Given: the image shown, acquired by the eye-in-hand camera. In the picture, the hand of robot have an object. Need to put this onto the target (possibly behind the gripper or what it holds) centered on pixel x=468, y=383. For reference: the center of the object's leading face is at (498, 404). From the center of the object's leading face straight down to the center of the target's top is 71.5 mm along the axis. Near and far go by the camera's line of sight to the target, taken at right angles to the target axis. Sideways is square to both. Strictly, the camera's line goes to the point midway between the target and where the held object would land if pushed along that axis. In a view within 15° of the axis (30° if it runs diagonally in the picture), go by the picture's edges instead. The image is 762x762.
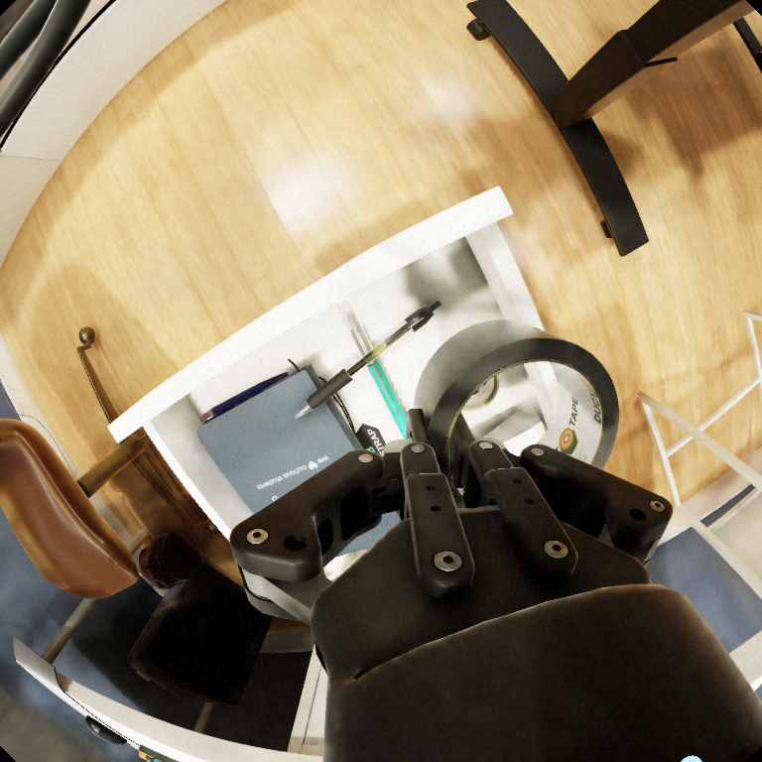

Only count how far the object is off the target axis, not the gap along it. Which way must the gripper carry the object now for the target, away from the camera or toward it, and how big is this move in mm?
Away from the camera, 9.7 mm.

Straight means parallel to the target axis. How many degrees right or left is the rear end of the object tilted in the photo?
6° right.

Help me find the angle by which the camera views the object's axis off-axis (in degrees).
29

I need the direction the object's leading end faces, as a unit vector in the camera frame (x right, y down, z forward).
[-0.02, -0.31, 0.95]

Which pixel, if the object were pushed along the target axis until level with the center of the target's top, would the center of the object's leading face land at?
(478, 366)
